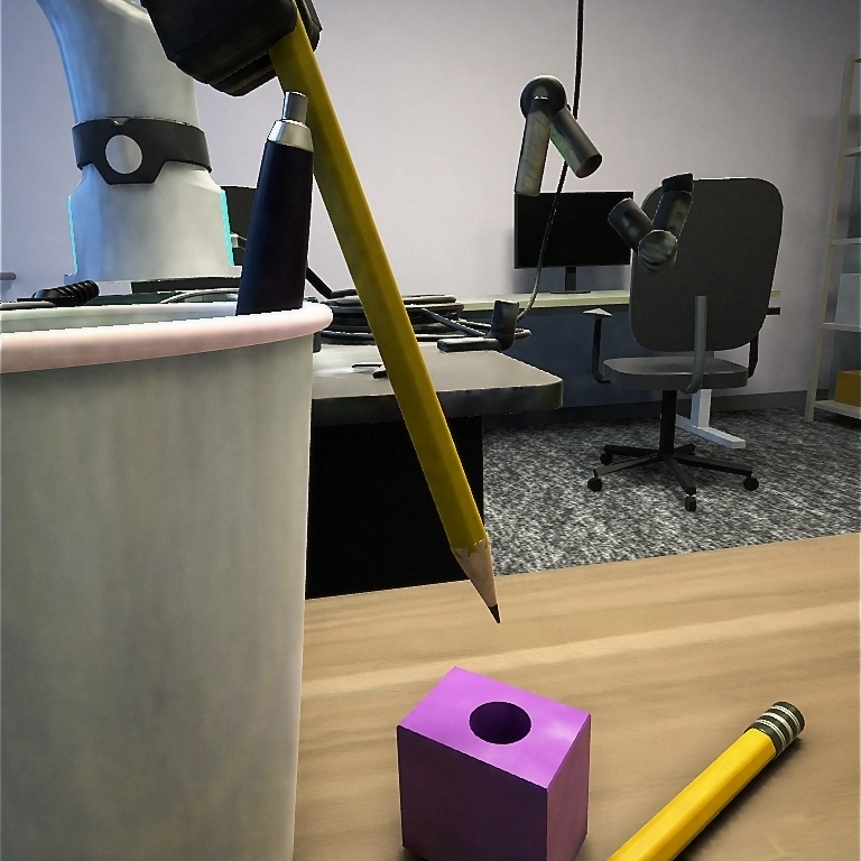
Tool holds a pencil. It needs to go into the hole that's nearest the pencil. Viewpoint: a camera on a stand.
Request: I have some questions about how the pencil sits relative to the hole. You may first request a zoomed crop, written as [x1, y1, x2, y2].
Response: [310, 510, 640, 840]
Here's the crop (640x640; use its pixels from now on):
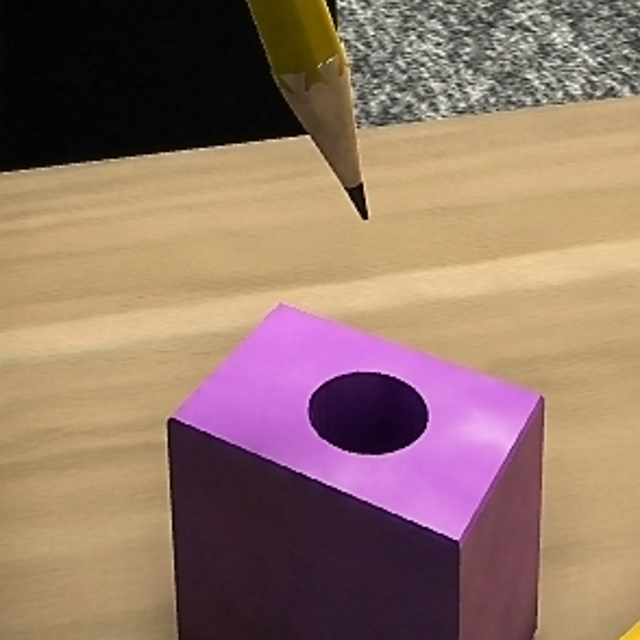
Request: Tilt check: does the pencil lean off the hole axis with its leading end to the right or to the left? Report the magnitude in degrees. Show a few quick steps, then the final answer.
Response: Leading end at (365, 219)
10 mm back along its center line: (332, 127)
If it were straight, that would be at (365, 125)
The difference has a component of 32.9 px to the left
At about 10.44 px/mm, that's 32.9 / 10.44 = 3.2 mm
Its top leans asin(3.2 / 10) = 19° that way, so its leading end points to the right
Answer: right, 19°
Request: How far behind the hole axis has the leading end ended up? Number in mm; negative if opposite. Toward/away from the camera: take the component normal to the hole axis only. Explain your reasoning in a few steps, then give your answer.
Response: Leading end at (365, 219), hole at (367, 411)
Gap along the axis ≈ 19.7 mm
Pushed straight in, it lands at (366, 392)
Its miss has a component of 19.0 px away from the viewer
Scale that way ≈ 6.8 px/mm
Offset = 19.0 / 6.8 = 2.8 mm
Answer: 2.8
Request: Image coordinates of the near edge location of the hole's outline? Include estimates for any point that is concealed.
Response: (368, 455)
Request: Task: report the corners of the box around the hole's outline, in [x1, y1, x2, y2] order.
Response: [308, 371, 428, 455]
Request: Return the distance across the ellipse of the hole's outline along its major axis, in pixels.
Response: 121 px
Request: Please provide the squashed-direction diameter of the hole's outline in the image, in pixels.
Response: 83 px
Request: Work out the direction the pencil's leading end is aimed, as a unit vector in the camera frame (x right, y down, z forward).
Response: [0.34, 0.93, 0.15]
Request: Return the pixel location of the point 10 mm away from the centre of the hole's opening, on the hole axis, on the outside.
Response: (367, 323)
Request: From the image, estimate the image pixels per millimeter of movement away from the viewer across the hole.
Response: 6.9
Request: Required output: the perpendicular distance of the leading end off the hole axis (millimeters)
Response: 2.8 mm
